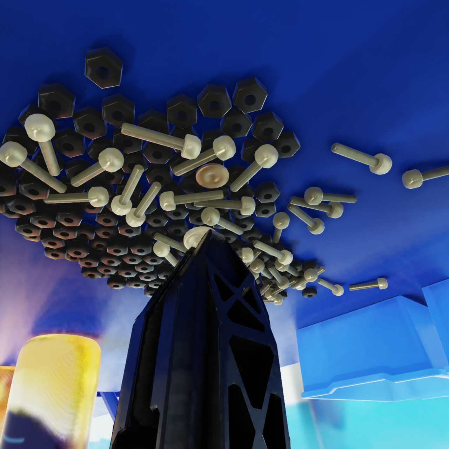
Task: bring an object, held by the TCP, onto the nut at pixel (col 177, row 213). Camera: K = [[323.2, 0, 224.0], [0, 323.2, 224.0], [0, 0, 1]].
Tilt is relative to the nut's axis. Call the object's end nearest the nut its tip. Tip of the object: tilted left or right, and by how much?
Left by 4°
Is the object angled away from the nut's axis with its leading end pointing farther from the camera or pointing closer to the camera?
Farther
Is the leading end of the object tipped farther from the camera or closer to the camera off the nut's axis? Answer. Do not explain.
Farther
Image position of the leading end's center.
(200, 237)
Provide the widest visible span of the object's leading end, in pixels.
34 px
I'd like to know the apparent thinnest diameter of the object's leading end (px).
22 px
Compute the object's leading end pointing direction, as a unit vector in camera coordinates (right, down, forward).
[-0.14, -0.73, 0.67]
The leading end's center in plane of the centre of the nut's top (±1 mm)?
No
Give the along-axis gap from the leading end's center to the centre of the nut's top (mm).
10.3 mm
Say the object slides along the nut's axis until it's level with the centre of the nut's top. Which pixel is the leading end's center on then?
(200, 213)
